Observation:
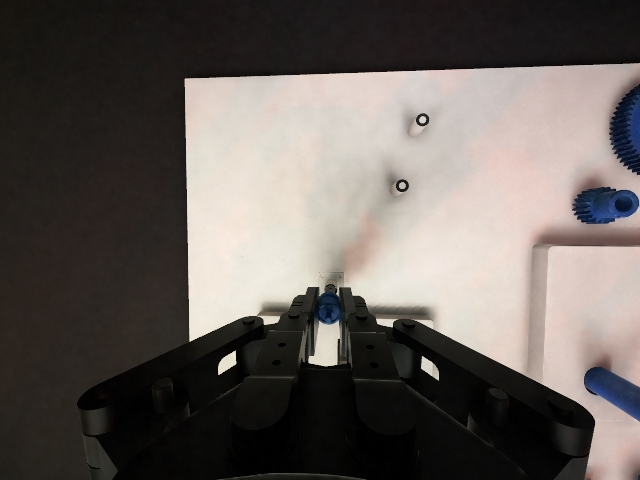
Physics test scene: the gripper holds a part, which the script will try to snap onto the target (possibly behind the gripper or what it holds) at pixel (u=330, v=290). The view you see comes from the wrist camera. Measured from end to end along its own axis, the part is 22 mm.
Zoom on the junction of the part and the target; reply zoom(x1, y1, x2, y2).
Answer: zoom(270, 250, 370, 350)
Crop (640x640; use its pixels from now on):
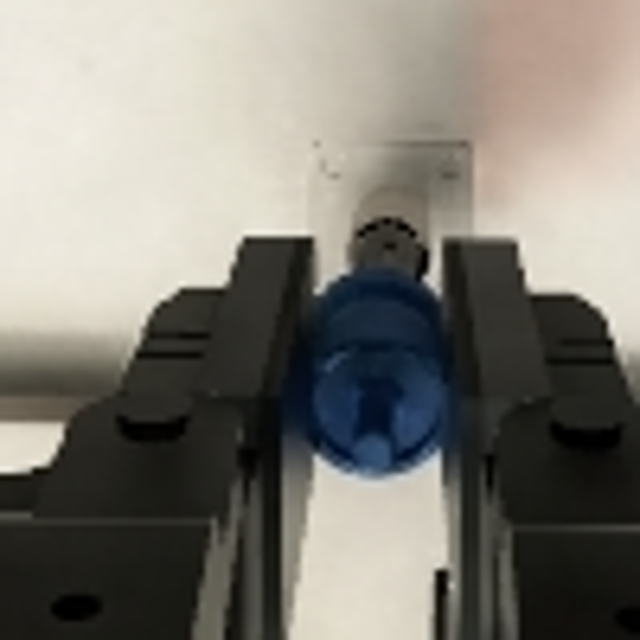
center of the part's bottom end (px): (379, 331)
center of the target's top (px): (388, 257)
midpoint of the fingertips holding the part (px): (377, 369)
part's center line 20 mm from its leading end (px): (375, 438)
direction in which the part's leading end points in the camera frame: [0.05, -0.23, 0.97]

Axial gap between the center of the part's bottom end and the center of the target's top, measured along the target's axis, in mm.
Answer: Unclear from nearly end-on: probably 0 to 9 mm. A side view would settle it.
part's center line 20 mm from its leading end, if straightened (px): (373, 397)
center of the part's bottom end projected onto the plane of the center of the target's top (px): (380, 326)

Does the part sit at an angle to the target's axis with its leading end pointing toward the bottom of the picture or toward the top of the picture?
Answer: up

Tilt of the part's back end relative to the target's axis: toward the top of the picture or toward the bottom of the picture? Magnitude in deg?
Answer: down, 11°

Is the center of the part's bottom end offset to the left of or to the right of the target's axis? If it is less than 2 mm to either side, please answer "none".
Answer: none

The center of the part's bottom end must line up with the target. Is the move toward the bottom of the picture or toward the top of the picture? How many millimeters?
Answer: up, 6.8 mm

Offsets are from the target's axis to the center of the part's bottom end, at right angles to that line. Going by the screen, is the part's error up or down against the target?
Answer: The error is down on the screen.
